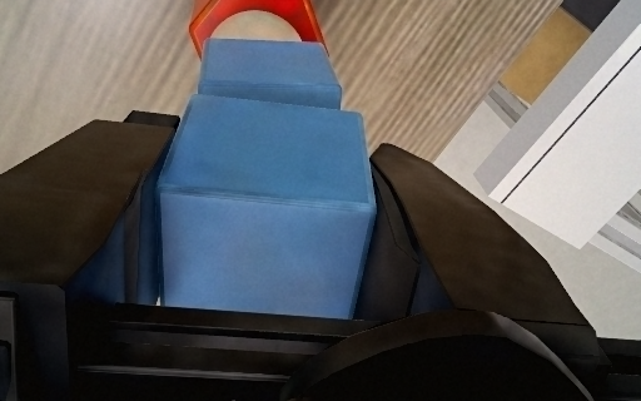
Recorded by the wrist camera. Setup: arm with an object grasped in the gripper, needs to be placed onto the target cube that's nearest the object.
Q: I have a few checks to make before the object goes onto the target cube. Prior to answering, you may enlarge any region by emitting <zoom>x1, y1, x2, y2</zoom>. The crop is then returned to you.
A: <zoom>90, 40, 420, 370</zoom>
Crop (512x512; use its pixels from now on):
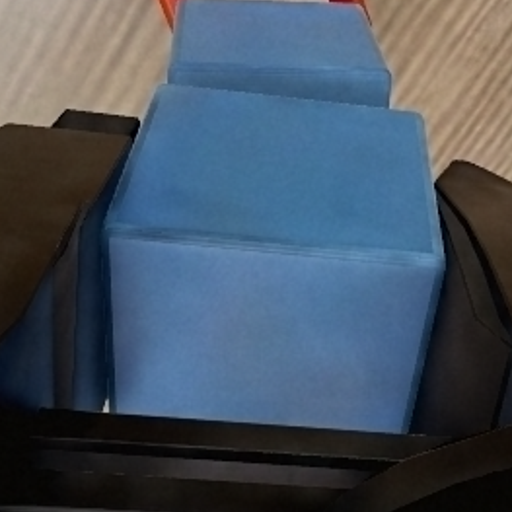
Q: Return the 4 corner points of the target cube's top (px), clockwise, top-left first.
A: x=164, y=63, x=395, y=70, x=375, y=267, x=170, y=267
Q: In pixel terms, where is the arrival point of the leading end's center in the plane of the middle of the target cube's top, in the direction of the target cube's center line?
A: x=275, y=161
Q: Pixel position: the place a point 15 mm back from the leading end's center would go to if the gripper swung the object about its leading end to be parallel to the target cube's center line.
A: x=288, y=278
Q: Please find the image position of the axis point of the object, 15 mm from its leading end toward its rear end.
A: x=272, y=285
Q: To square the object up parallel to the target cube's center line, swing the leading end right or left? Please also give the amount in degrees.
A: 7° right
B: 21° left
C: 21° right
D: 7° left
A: D
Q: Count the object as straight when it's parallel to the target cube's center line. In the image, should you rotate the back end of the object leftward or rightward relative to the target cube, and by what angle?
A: Rightward, 7°
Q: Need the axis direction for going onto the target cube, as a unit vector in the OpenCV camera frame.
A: [-0.12, -0.52, 0.85]
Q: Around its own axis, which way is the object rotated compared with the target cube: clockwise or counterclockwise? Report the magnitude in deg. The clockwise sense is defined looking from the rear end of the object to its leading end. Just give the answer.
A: 3° clockwise
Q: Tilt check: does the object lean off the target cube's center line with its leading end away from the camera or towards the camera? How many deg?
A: 3° towards
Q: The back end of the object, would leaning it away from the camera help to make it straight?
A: No
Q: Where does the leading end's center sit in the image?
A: x=280, y=209
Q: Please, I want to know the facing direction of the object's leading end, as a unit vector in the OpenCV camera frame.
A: [-0.01, -0.57, 0.82]
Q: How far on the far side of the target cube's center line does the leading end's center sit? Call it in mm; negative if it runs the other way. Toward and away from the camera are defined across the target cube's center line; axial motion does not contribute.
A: -2
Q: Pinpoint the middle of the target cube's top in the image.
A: x=277, y=173
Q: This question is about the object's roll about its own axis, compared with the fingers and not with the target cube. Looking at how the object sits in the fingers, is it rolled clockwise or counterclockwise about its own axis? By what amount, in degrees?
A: 1° counterclockwise
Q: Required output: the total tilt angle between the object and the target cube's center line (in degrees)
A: 7
